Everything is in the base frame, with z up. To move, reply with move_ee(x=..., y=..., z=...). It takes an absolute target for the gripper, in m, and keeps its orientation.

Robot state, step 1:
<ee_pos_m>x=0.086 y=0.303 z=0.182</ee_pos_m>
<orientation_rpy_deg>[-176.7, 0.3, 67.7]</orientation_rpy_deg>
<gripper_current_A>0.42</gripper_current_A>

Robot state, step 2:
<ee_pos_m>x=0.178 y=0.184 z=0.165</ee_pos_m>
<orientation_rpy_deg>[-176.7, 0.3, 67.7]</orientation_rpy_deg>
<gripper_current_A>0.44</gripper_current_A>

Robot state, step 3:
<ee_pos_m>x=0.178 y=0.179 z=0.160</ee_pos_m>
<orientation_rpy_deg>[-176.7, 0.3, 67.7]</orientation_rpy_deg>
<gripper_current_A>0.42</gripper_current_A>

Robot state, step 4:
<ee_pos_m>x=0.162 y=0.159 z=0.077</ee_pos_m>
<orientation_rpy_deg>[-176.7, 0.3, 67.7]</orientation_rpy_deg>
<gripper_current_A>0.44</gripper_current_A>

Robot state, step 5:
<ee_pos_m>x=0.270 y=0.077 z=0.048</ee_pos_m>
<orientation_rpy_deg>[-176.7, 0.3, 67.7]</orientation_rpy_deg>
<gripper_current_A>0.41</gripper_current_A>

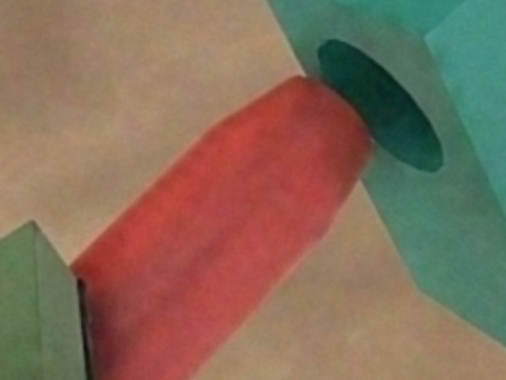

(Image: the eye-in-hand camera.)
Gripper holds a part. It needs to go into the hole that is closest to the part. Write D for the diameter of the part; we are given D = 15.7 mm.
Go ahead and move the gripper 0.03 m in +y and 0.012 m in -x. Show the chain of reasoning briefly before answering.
Now at x=0.270 y=0.077 z=0.048
Move by x=-0.012 y=0.030 z=0.000
x: 0.270 - 0.012 = 0.258
y: 0.077 + 0.030 = 0.107
z: 0.048 + 0.000 = 0.048
Answer: move_ee(x=0.258, y=0.107, z=0.048)
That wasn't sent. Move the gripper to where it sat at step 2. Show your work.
Now at x=0.270 y=0.077 z=0.048
Move by x=-0.092 y=0.107 z=0.117
x: 0.270 - 0.092 = 0.178
y: 0.077 + 0.107 = 0.184
z: 0.048 + 0.117 = 0.165
Answer: move_ee(x=0.178, y=0.184, z=0.165)
